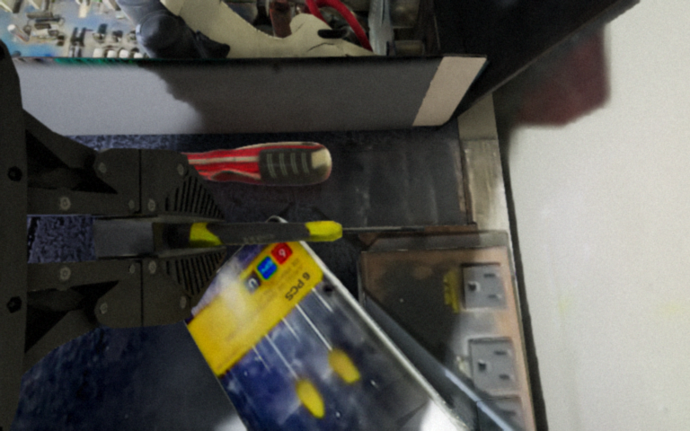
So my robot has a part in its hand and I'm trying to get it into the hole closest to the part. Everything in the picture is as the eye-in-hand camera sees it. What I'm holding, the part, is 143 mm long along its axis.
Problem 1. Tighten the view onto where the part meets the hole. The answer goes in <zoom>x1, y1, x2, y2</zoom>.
<zoom>130, 180, 290, 340</zoom>
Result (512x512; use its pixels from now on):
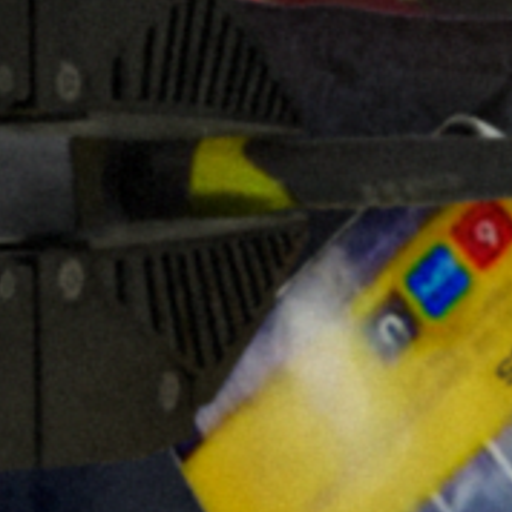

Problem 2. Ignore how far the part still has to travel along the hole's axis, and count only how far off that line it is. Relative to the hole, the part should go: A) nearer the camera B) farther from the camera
A

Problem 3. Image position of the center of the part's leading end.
[134, 180]

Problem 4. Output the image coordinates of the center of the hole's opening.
[124, 179]

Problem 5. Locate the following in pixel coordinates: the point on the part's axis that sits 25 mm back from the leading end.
[279, 176]

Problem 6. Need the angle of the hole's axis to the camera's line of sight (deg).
67

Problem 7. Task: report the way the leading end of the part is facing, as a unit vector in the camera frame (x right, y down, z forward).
[-1.00, 0.03, -0.05]

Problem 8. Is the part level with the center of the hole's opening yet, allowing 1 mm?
yes

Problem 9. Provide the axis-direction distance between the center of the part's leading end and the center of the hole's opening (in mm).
0.6

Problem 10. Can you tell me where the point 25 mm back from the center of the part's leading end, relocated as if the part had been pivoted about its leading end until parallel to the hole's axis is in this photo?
[279, 174]

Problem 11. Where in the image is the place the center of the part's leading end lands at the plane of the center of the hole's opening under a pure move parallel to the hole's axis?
[131, 180]
